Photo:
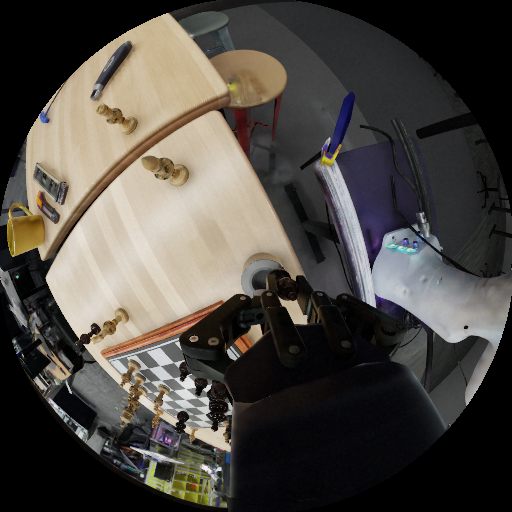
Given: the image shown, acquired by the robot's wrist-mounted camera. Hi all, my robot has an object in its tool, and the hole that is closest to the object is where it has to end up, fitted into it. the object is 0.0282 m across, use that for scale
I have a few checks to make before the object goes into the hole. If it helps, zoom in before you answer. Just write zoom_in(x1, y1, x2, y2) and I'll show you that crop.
zoom_in(220, 250, 320, 350)
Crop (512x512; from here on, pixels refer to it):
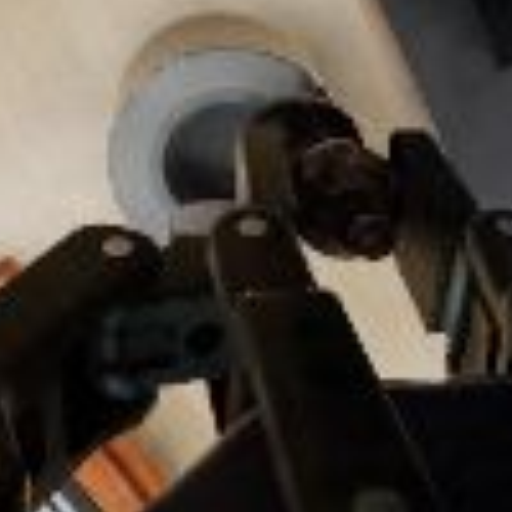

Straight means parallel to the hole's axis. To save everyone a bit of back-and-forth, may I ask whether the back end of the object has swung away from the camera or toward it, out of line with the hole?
Toward

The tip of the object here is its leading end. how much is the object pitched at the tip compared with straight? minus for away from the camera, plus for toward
-10°

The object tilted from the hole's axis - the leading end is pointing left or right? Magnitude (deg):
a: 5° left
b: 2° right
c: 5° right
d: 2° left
a

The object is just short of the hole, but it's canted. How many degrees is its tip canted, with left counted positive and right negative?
+5°

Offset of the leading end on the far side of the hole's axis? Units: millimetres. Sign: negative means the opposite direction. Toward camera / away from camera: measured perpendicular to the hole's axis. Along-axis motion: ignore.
-0.3

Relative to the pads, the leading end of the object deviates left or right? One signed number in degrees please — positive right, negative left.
-3

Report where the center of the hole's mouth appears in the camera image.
(228, 164)

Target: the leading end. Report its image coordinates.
(296, 155)

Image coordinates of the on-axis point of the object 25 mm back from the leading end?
(319, 179)

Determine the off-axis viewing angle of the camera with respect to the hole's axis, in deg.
23

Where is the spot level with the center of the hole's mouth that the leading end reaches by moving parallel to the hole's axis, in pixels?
(292, 145)

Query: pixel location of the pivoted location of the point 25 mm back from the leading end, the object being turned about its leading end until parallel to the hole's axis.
(313, 203)
